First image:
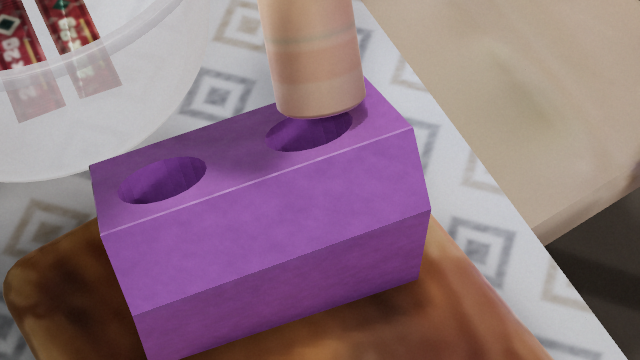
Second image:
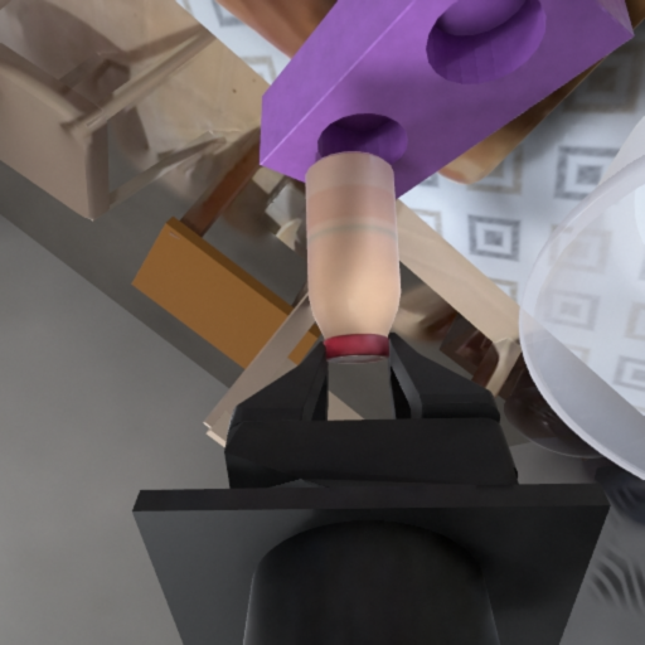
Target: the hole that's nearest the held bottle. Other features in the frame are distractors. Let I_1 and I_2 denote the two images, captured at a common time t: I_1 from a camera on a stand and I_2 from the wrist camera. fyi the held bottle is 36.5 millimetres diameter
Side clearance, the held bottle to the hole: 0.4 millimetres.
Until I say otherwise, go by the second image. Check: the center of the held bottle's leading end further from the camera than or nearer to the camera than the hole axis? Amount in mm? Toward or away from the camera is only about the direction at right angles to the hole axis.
Further, 5 mm
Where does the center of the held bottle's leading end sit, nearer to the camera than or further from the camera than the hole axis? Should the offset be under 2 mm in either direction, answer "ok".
Further
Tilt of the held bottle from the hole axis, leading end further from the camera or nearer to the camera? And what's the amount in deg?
Nearer, 8 degrees
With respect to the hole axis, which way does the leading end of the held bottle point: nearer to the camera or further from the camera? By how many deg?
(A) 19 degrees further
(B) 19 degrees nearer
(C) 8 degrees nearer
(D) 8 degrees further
C
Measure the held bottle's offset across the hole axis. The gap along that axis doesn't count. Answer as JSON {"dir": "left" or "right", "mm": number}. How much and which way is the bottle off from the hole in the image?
{"dir": "left", "mm": 6}
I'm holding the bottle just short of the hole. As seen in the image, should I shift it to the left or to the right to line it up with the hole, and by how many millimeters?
To the right, 6 mm
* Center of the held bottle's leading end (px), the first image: [322, 106]
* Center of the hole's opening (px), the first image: [308, 129]
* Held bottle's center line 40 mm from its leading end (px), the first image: [306, 10]
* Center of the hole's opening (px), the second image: [362, 145]
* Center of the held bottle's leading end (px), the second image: [348, 170]
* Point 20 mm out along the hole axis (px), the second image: [364, 186]
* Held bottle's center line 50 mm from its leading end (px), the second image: [353, 285]
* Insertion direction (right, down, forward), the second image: [-0.01, -0.94, 0.35]
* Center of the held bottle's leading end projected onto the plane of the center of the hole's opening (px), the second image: [348, 154]
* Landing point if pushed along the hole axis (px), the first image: [327, 124]
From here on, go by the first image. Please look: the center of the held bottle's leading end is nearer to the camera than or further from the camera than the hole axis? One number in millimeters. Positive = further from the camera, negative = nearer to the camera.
0
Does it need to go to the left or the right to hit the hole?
left
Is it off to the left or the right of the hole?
right
